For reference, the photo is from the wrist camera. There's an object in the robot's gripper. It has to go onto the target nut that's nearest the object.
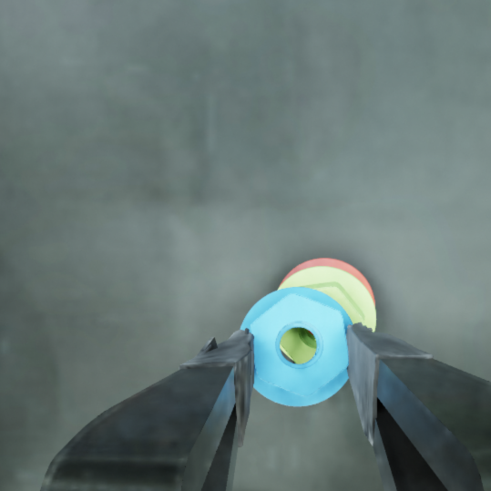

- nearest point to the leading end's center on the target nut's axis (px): (315, 338)
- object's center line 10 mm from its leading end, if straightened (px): (292, 357)

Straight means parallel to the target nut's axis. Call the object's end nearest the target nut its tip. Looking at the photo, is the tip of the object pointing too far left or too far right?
It's pointing too far left.

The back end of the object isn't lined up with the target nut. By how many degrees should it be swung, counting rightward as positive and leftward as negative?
-2.6°
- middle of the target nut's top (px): (318, 329)
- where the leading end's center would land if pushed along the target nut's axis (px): (300, 337)
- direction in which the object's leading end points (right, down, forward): [0.04, 0.06, 1.00]
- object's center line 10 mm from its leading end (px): (298, 345)

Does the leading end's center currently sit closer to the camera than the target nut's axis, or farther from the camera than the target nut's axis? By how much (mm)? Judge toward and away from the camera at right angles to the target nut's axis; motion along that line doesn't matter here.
4 mm farther

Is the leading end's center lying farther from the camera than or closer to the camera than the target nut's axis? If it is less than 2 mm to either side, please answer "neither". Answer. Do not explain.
farther

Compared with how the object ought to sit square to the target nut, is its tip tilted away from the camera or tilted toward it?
Away from the camera
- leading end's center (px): (297, 346)
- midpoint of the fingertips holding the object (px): (299, 337)
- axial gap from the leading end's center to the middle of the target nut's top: 9 mm
